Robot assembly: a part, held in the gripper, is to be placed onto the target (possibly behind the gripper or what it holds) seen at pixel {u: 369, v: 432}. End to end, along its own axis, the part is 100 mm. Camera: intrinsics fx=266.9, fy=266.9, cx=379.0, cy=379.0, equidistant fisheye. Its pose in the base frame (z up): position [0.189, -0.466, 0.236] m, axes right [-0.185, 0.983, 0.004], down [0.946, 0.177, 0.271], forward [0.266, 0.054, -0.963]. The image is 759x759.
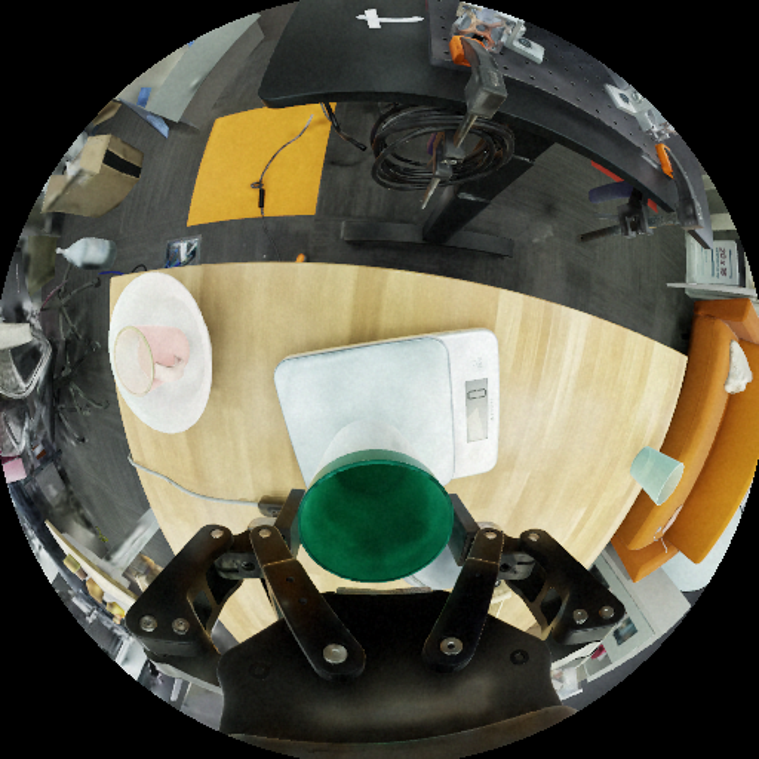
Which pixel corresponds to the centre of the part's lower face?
[368, 457]
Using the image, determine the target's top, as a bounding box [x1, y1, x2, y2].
[268, 334, 455, 502]
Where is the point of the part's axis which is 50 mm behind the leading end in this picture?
[371, 485]
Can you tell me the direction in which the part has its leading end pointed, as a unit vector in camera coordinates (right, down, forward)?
[-0.07, -0.08, 0.99]
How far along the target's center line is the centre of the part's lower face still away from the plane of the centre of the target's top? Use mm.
Hard to tell at this size: probably 21 to 45 mm. A closer look would settle it.
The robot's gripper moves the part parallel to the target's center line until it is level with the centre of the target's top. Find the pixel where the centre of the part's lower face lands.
[369, 441]
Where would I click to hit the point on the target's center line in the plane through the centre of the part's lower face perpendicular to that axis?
[368, 447]
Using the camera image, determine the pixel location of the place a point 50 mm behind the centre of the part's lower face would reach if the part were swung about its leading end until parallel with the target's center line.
[366, 497]
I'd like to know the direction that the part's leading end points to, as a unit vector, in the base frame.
[0.20, -0.03, -0.98]
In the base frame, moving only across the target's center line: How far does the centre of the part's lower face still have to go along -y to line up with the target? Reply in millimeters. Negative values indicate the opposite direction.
+1.9
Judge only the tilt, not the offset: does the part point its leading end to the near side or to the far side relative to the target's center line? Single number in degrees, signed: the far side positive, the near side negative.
+11
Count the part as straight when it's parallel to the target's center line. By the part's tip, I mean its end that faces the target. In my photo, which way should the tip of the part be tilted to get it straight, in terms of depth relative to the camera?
Toward the camera
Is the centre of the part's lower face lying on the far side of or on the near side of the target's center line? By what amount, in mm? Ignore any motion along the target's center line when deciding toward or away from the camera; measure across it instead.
Far side, 9.1 mm
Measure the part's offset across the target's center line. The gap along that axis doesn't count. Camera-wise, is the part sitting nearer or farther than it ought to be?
farther
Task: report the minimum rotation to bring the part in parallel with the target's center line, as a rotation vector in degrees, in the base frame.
[2, 12, 0]
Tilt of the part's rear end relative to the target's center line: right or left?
Right
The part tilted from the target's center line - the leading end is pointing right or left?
Left
